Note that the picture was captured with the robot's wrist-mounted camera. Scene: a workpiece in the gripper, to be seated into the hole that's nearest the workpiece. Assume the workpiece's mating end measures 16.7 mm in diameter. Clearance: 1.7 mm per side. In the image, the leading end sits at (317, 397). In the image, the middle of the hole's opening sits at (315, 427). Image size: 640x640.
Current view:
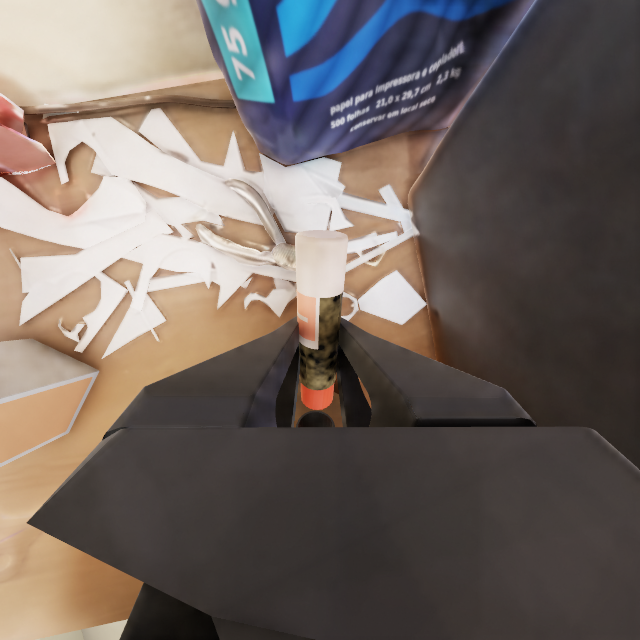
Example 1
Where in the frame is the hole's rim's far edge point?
(316, 412)
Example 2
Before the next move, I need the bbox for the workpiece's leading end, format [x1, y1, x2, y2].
[301, 385, 332, 411]
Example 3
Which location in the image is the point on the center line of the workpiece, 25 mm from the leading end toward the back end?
(318, 361)
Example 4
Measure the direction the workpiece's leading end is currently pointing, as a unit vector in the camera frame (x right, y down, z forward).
[-0.03, 0.86, 0.51]
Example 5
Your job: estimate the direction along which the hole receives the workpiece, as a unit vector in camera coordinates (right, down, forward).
[-0.03, 0.86, 0.51]
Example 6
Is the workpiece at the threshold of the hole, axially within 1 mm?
No
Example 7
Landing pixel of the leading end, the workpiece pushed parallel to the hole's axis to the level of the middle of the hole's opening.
(316, 423)
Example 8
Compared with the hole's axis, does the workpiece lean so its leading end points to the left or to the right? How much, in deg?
0°
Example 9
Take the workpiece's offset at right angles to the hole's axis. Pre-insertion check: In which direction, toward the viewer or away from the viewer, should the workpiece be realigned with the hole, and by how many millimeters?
Toward the viewer, 2.3 mm
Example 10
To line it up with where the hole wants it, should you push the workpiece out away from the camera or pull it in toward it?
Pull in
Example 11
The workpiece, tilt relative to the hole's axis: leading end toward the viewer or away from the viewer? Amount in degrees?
0°
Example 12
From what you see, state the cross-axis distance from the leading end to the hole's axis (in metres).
0.0023
